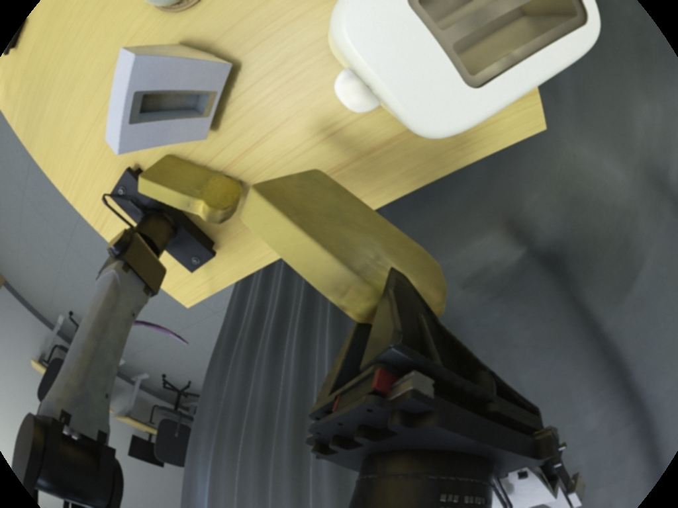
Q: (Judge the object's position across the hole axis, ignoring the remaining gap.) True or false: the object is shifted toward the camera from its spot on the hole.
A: True
